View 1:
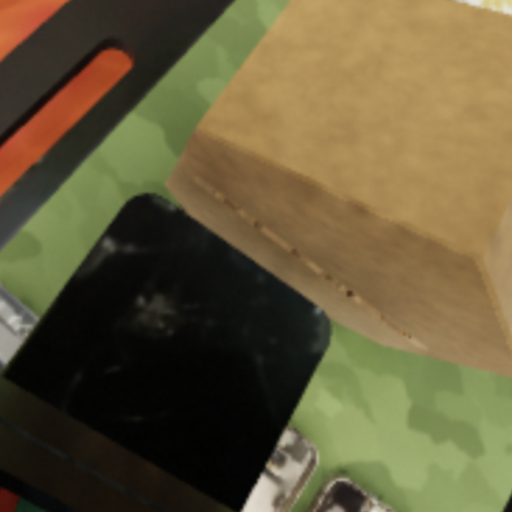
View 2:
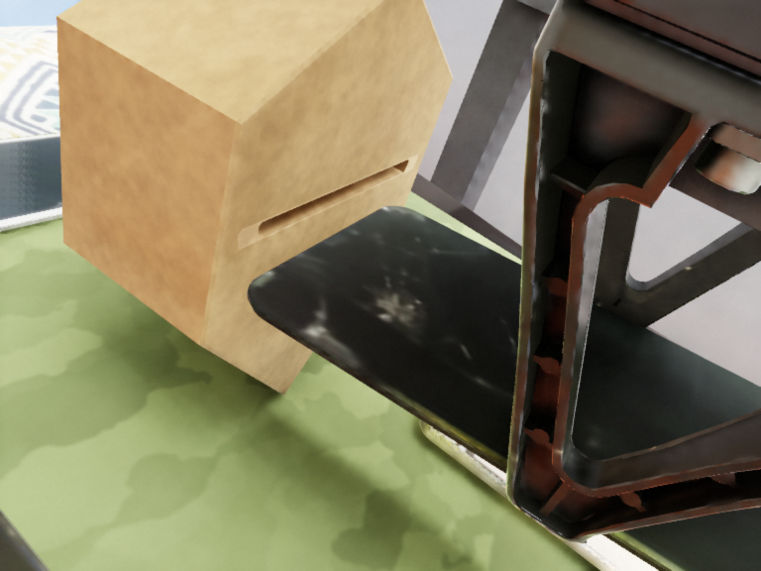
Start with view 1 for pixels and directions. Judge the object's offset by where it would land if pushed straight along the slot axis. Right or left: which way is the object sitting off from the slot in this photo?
left
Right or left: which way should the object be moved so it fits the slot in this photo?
right
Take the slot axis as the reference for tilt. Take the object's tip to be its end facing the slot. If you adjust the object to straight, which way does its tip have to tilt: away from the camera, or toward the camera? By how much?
Toward the camera, 2 degrees
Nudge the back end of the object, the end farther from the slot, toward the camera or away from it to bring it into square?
Away from it
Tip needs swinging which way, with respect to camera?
Toward the camera.
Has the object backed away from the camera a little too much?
No
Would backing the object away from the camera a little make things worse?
No
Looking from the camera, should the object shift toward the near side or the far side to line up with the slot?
Far side
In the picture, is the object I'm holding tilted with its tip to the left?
Yes
